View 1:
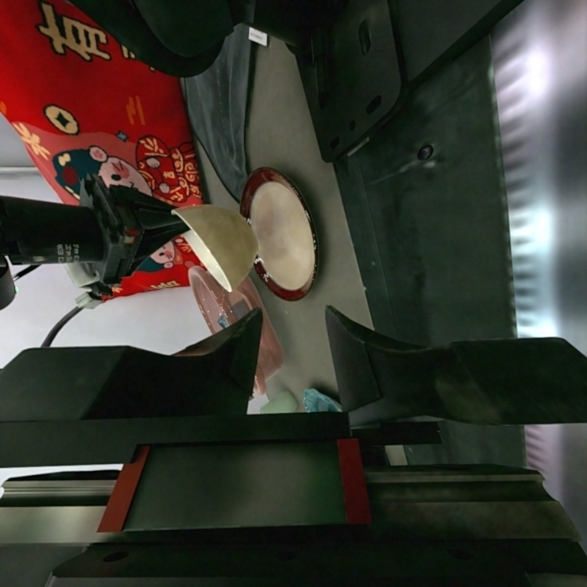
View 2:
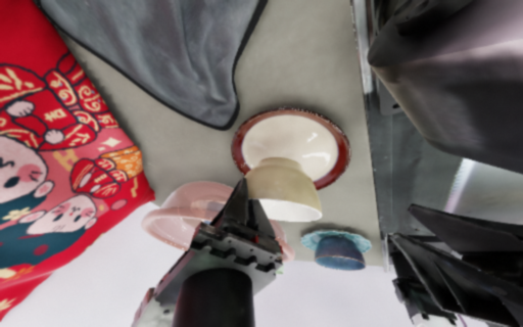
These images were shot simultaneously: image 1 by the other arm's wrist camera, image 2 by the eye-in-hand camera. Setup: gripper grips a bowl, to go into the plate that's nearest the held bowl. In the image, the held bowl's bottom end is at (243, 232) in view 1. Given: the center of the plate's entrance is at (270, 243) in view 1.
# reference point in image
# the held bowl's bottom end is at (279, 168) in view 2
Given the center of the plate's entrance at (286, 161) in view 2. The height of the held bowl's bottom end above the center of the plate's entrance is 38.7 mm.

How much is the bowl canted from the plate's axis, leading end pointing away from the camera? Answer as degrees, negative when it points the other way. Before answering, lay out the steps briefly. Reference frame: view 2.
If it were straight, the bowl would be seen about 48° from end-on
It's seen about 64° from end-on
Its back end leans 64 - 48 = 16° further from the camera, so its leading end points nearer to the camera
So: -16

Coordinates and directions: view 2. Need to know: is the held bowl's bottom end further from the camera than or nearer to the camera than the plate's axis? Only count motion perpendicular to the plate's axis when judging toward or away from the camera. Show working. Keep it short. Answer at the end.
View 2: leading end at (279, 168), plate at (286, 161)
View 1: leading end at (243, 232), plate at (270, 243)
Let g be the gap along the axis, d the offset away from view 2's camera, and s the offset to the right in view 2
s ≈ -10.1 mm
In view 2 it looks 11.6 mm out along the axis: 0.72 g + 0.7 d + 0.02 s = 11.6
In view 1 it looks -25.1 mm across the axis (down is positive): 0.93 d + 0.38 s = -25.1
Solving: g = 38.6 mm, d = -22.9 mm
So: Nearer
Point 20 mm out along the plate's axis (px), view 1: (260, 246)
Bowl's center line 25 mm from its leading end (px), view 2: (278, 183)
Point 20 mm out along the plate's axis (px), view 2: (285, 170)
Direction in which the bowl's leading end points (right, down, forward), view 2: [0.14, -0.88, 0.46]
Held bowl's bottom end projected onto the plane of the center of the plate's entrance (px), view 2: (282, 151)
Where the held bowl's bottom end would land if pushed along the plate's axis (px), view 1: (265, 228)
